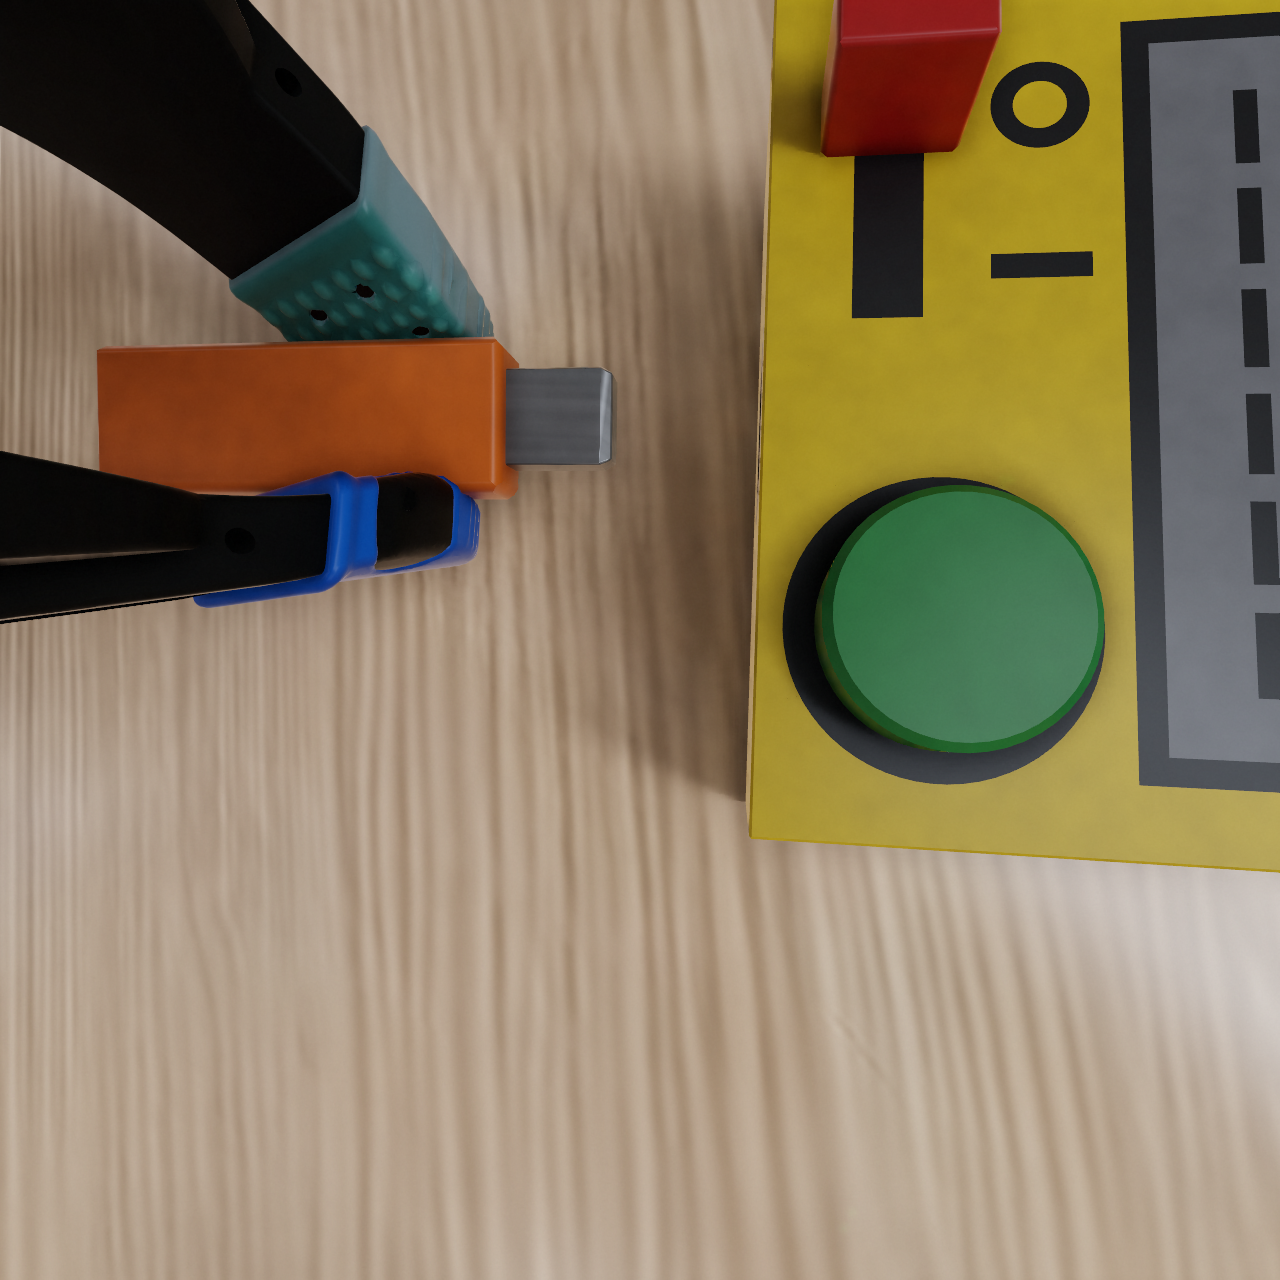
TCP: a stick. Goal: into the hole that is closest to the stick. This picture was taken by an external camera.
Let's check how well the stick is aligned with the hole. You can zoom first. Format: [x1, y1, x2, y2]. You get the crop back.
[260, 60, 870, 670]
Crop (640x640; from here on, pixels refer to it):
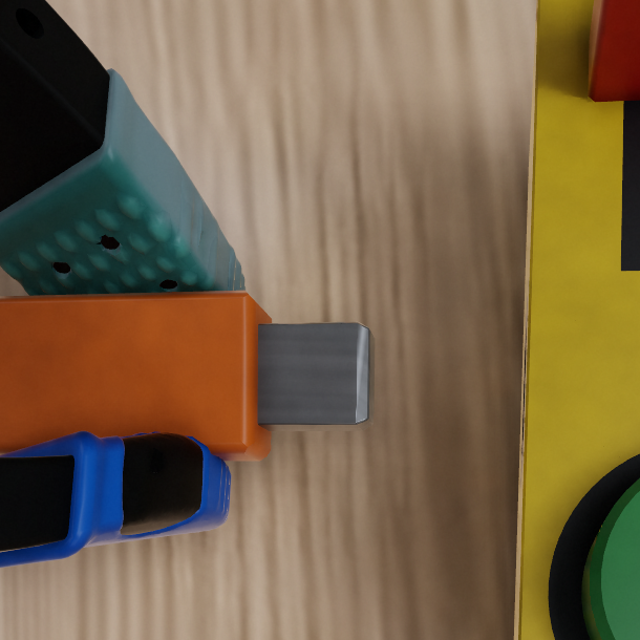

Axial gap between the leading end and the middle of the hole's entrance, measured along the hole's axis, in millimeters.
19.0 mm

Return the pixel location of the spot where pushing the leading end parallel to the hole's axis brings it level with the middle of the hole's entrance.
x=525, y=376

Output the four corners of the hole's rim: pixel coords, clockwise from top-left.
x=526, y=320, x=523, y=434, x=522, y=453, x=525, y=346

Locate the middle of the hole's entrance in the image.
x=524, y=388

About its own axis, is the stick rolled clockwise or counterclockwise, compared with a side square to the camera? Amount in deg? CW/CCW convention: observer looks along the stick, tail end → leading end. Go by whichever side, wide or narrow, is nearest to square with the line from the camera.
12° counterclockwise

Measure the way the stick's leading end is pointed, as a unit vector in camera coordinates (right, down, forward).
[0.99, 0.02, -0.12]

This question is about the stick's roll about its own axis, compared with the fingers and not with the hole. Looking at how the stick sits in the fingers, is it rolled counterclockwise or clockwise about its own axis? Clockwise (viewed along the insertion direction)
clockwise

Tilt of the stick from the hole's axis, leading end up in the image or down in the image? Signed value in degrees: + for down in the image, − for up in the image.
0

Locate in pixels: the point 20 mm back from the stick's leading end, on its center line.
x=218, y=379

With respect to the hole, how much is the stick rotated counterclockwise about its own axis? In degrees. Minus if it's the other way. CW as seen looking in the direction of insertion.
-10

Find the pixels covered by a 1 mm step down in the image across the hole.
8.1

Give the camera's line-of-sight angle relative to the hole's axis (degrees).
89

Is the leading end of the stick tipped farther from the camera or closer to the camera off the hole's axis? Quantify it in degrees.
0°

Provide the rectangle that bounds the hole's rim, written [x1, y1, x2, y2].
[522, 320, 526, 453]

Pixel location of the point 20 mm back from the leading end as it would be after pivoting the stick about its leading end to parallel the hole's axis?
x=219, y=378

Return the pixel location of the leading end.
x=372, y=377

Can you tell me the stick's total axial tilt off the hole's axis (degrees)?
1
